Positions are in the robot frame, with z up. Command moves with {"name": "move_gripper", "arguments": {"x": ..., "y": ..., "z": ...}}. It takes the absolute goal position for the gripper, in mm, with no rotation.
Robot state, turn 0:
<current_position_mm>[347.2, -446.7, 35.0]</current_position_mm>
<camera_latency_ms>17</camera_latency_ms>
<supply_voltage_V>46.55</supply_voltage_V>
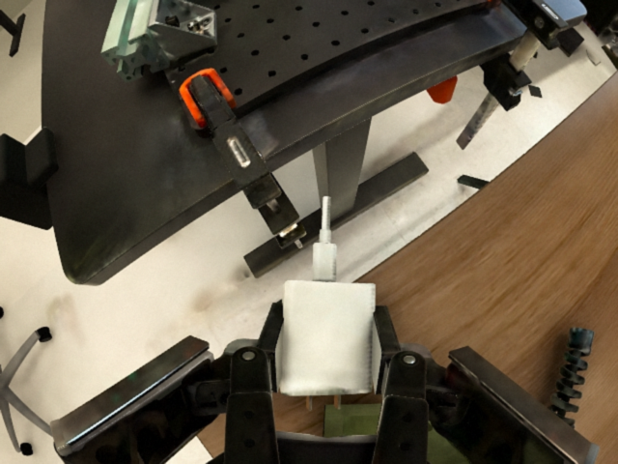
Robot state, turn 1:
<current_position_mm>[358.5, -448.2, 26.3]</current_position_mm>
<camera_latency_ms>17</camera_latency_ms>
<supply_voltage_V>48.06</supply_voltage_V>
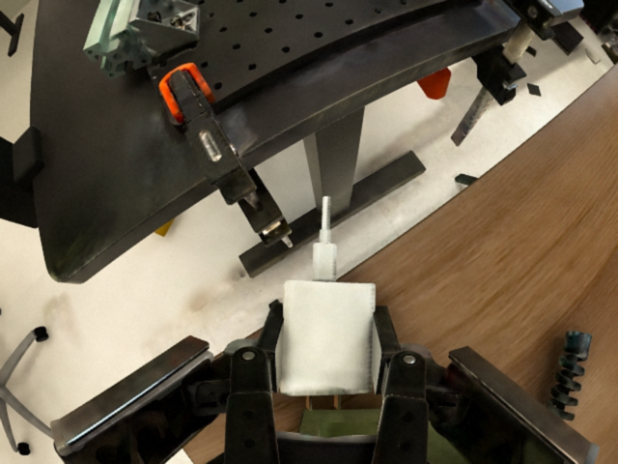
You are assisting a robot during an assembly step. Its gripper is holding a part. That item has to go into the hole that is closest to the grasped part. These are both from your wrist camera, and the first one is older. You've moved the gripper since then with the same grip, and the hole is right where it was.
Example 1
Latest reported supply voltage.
48.06 V

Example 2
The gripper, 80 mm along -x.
{"name": "move_gripper", "arguments": {"x": 278.5, "y": -448.2, "z": 26.3}}
